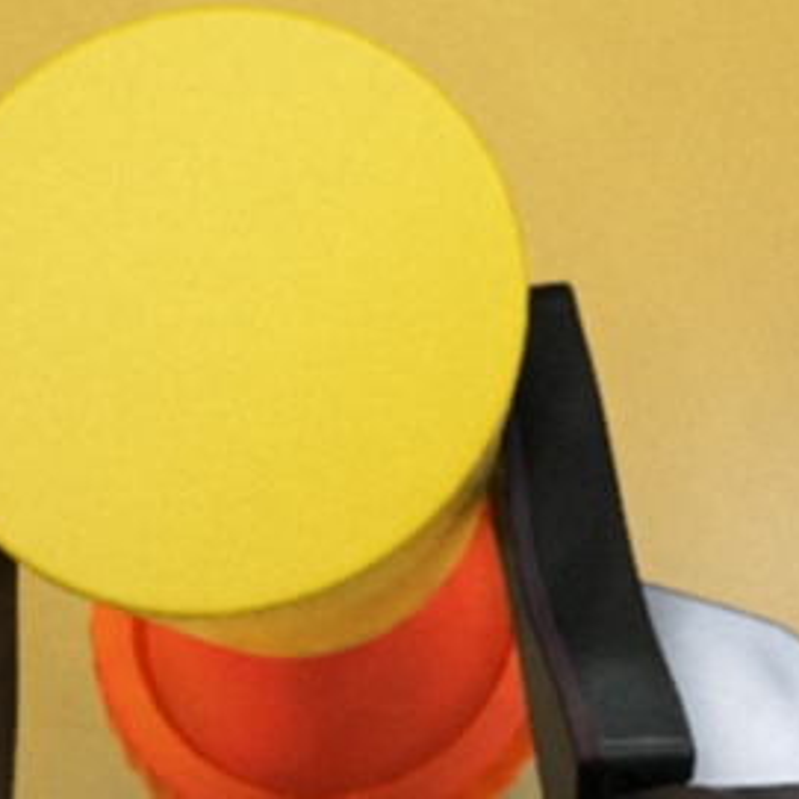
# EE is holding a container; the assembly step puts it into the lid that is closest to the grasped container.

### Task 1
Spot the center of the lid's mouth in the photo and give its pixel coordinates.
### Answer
(322,594)

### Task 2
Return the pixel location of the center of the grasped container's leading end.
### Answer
(292,456)

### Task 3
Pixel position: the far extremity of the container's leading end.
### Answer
(229,281)

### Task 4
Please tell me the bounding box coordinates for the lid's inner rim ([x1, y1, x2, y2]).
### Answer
[133, 418, 516, 792]

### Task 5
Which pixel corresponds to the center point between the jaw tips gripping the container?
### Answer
(241,375)

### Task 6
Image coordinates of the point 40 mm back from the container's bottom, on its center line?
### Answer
(227,329)

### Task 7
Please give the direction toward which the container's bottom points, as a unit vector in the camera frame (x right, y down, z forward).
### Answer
[0.09, 0.39, 0.92]

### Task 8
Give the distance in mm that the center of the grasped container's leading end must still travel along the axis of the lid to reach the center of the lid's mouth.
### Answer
32 mm

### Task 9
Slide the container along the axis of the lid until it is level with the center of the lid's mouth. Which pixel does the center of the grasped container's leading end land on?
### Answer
(338,592)

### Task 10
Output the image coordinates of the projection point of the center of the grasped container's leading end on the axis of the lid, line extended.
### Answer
(274,459)

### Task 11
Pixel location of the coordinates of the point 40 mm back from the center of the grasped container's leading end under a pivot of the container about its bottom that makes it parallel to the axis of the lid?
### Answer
(212,219)

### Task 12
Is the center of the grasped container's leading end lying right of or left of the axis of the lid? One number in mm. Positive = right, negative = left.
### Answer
+2

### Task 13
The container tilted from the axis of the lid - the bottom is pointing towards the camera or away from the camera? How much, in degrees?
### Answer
Away, 12°

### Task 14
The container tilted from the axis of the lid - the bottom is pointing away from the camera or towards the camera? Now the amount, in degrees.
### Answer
Away, 12°
